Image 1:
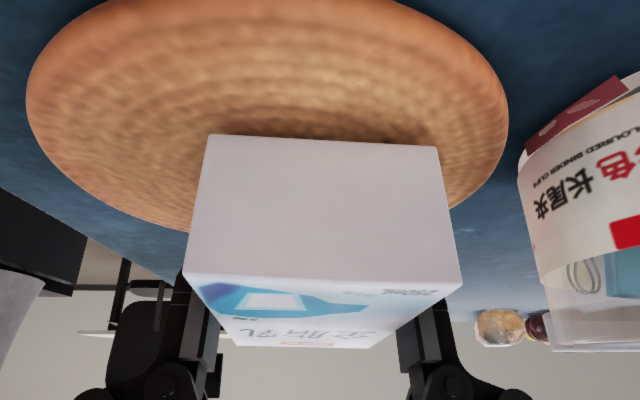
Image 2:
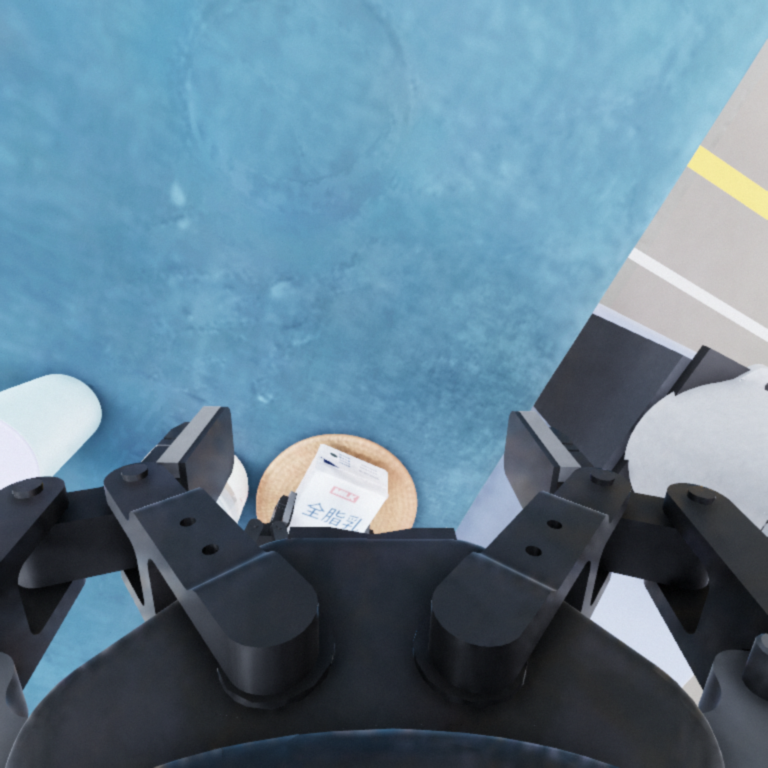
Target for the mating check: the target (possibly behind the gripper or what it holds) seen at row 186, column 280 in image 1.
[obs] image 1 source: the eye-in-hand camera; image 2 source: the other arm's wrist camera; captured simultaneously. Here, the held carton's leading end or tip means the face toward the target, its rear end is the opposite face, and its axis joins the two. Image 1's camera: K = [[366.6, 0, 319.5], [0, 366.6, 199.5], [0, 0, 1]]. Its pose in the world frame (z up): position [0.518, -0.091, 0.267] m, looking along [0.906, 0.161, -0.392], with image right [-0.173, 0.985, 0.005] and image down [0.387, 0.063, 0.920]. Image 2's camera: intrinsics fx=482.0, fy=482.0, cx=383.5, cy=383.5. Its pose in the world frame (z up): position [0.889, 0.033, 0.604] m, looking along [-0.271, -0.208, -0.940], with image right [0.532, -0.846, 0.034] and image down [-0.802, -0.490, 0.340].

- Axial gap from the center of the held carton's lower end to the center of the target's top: 9.2 mm
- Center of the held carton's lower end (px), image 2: (329, 498)
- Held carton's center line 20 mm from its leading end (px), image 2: (327, 513)
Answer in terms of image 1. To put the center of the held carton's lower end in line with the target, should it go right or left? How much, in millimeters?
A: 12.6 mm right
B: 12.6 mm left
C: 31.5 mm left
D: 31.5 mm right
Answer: B
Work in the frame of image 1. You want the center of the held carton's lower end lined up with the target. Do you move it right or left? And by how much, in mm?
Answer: 12.6 mm left
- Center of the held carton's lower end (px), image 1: (312, 223)
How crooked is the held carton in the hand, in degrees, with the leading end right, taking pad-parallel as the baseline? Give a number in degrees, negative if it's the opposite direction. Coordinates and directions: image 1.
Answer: 0
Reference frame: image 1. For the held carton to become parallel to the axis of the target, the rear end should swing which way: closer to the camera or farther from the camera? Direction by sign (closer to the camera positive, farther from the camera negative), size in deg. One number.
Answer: -7
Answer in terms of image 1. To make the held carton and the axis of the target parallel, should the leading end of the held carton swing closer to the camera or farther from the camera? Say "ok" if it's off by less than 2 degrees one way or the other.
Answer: Closer
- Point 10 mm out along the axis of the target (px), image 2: (335, 516)
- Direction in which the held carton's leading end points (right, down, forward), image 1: [0.00, -0.87, 0.50]
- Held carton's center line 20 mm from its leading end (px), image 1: (311, 271)
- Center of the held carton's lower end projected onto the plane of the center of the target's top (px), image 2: (330, 493)
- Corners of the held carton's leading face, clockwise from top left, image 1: (208, 131), (438, 144), (364, 269), (244, 266)
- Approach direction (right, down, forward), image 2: [-0.03, -0.34, 0.94]
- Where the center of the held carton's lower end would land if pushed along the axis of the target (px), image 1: (312, 202)
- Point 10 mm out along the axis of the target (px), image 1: (279, 211)
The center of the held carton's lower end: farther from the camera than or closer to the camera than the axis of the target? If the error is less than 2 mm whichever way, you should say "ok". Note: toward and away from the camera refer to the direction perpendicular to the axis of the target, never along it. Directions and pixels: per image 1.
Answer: Farther
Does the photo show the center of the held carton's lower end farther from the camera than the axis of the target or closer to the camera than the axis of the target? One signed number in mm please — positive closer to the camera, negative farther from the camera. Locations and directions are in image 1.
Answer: -14.7
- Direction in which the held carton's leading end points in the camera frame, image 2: [0.01, -0.44, 0.90]
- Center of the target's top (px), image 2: (336, 510)
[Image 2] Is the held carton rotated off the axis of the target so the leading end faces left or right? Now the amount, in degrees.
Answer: 1 degree right
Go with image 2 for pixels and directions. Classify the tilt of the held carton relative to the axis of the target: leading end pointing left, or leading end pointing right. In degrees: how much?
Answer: 1 degree right
